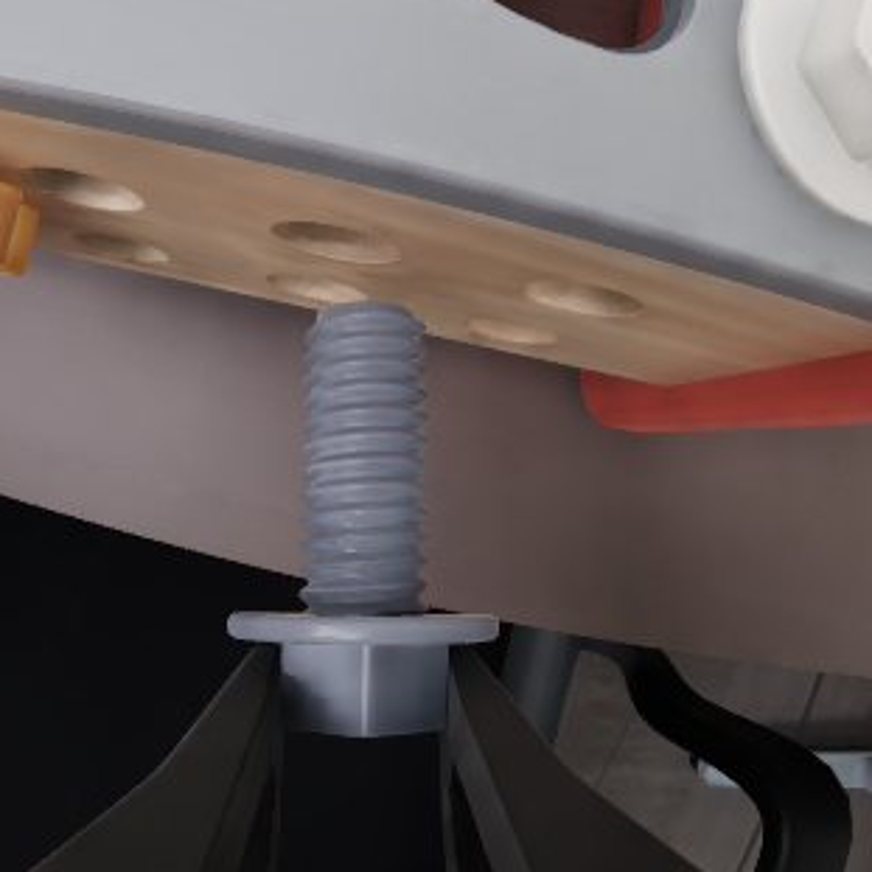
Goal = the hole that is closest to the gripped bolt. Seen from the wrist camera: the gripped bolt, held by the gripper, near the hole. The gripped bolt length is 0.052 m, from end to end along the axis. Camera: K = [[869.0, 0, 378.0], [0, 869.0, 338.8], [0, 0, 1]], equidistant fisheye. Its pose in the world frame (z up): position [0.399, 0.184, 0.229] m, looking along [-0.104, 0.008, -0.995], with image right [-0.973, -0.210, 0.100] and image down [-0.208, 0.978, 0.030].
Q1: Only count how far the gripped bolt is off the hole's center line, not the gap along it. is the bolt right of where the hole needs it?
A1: yes
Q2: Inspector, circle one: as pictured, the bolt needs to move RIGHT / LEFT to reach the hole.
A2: Left
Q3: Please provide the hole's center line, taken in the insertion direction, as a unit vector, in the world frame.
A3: [0.00, -0.99, -0.16]
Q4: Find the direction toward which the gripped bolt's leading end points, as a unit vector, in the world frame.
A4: [0.16, -0.93, -0.33]
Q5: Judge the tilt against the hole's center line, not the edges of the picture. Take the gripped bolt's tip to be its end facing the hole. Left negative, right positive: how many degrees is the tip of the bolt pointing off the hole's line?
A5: -10°
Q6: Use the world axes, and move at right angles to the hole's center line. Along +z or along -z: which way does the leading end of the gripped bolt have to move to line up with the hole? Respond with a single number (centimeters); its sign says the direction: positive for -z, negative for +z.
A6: -0.08
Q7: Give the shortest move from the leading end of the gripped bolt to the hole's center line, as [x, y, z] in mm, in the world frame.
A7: [6.5, -0.1, 0.8]
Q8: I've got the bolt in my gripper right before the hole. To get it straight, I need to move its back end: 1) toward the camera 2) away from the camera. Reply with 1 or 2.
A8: 2
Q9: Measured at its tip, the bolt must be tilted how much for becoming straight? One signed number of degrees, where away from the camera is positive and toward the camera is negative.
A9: -10°
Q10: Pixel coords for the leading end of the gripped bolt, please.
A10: [369, 316]
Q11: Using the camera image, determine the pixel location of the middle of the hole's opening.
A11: [335, 242]
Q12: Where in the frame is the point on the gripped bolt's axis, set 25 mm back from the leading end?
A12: [368, 507]
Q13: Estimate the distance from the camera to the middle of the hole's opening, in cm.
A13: 11.5 cm
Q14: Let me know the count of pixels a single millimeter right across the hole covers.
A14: 7.6
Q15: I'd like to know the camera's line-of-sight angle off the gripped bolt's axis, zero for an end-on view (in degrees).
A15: 71
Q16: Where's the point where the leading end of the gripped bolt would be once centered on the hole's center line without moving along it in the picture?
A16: [322, 305]
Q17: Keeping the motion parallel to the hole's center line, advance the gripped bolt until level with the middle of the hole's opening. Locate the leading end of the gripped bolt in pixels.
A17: [382, 254]
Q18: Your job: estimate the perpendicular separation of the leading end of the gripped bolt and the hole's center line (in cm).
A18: 0.65
